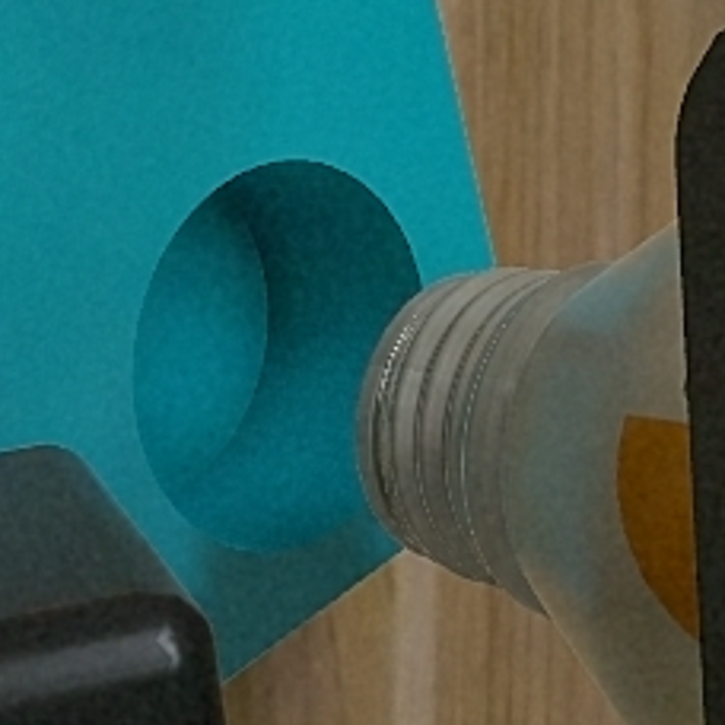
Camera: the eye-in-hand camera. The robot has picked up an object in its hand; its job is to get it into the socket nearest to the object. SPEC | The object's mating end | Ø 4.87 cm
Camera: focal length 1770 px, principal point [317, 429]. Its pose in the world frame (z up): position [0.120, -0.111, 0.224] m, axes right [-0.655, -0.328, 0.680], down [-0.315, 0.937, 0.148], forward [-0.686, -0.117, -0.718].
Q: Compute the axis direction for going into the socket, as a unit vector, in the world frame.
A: [0.00, 0.00, -1.00]
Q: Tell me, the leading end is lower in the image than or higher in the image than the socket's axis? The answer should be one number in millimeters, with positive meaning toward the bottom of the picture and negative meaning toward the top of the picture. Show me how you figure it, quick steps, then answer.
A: Leading end at [459, 417], socket at [290, 359]
Gap along the axis ≈ 33.5 mm
Pushed straight in, it lands at [266, 379]
Its miss has a component of 24.7 px toward the bottom of the picture
Scale that way ≈ 7.77 px/mm
Offset = 24.7 / 7.77 = 3.2 mm
Answer: +3.2
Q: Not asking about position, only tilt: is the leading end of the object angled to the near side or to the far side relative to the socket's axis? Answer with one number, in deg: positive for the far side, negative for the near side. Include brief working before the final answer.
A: If it were straight, the object would be seen about 49° from end-on
It's seen about 46° from end-on
Its rear end leans 49 - 46 = 3° to the near side, so its leading end points to the far side
Answer: +3
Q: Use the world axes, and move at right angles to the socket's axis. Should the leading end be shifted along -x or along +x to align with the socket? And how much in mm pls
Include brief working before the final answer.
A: Move toward the bottom of the picture ≈ -3.2 mm, along [-0.21, 0.98, 0.00]
Move to the far side ≈ 3.5 mm, along [-0.98, -0.21, 0.00]
x: -3.2 × -0.21 + 3.5 × -0.98 = -2.8 mm
Answer: 2.8 mm -x
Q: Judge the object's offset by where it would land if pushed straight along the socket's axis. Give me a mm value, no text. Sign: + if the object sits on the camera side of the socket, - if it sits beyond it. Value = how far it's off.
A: 3.5
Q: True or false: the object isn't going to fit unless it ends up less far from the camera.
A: False
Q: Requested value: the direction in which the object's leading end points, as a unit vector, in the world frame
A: [-0.04, 0.00, -1.00]
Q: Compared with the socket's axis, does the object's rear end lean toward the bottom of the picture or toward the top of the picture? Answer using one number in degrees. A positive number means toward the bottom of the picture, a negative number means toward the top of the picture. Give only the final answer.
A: 0
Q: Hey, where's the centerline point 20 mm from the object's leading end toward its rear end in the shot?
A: [594, 442]
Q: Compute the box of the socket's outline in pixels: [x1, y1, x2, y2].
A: [132, 160, 426, 552]
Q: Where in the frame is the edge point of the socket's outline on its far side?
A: [422, 384]
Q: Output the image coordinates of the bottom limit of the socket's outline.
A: [254, 552]
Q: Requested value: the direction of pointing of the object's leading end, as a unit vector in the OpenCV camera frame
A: [-0.65, -0.14, 0.74]
